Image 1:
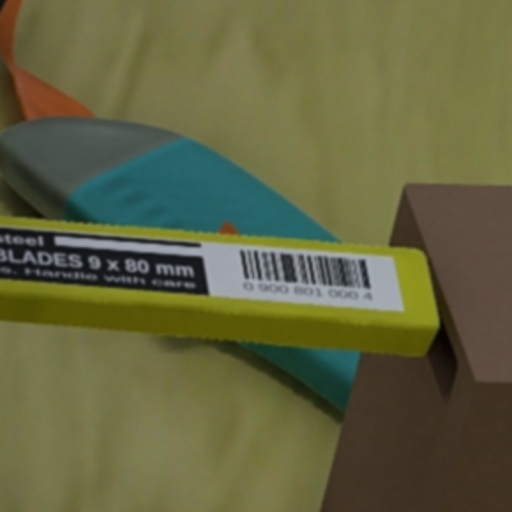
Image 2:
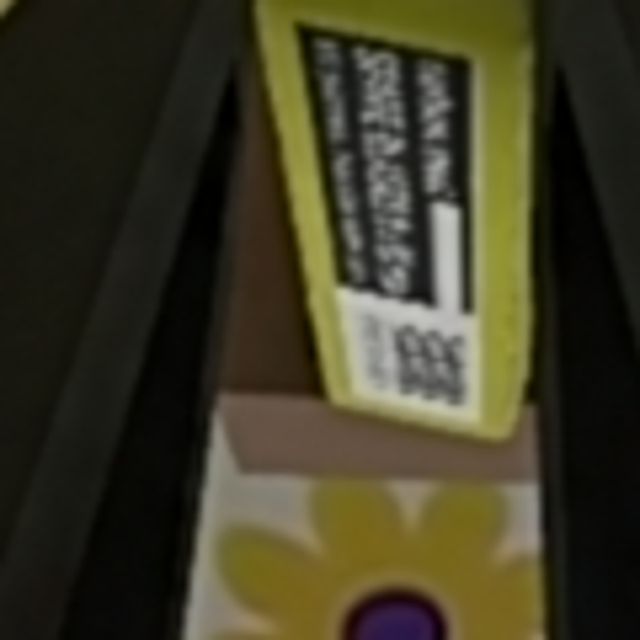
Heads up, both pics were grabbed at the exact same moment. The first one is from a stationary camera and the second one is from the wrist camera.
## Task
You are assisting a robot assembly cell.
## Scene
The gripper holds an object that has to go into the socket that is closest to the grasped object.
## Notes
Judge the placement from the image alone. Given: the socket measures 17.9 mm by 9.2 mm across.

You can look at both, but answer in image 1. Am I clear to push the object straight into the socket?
No. Swing the object's back end 3 degrees down in the image, pivoting on its leading end. Twist it 11 degrees counterclockwise, as seen from its back end. Move the object 7.5 mm down in the image and 2.7 mm away from the camera. Then guide it straight in.
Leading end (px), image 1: (427, 303)
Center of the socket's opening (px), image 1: (439, 350)
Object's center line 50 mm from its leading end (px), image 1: (124, 278)
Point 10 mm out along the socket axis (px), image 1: (379, 349)
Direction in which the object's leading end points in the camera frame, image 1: [0.93, 0.07, 0.36]
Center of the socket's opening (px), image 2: (404, 323)
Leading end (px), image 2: (428, 385)
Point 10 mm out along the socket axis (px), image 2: (400, 284)
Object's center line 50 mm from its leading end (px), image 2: (417, 202)
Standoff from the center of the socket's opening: 3.1 mm
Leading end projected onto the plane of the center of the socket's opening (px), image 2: (429, 396)
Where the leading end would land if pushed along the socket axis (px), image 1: (445, 303)
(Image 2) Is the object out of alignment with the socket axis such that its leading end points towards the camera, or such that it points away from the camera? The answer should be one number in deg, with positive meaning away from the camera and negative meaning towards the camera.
+4
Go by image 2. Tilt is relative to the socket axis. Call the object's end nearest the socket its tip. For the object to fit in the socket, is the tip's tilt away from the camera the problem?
Yes
